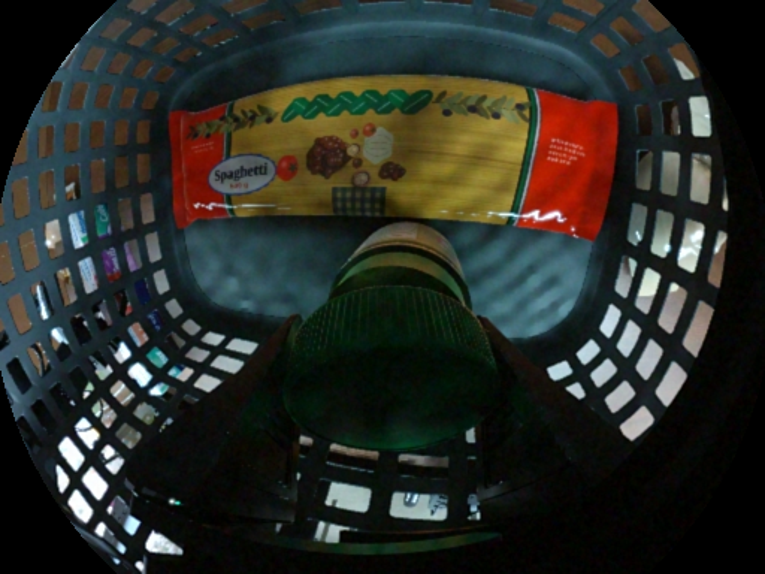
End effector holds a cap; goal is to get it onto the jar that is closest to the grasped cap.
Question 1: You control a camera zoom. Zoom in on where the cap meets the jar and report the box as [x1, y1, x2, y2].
[200, 160, 530, 490]
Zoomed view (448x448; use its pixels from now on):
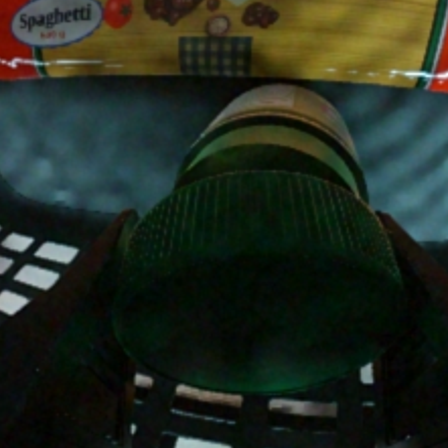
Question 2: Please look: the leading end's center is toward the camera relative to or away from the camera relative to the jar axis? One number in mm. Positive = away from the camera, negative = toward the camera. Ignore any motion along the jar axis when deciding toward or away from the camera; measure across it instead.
0.7
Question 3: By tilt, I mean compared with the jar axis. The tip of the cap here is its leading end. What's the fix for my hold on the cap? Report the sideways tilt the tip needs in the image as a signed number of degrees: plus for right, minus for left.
11°
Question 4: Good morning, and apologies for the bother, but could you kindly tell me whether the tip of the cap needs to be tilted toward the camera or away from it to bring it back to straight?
Away
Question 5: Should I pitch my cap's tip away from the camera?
Yes.
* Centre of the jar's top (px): (263, 242)
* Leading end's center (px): (257, 278)
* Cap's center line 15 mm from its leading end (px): (260, 328)
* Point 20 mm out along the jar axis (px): (253, 287)
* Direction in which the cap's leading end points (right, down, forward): [-0.02, -0.57, 0.82]
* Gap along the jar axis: 15.2 mm
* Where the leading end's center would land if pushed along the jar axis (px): (264, 245)
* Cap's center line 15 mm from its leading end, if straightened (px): (249, 319)
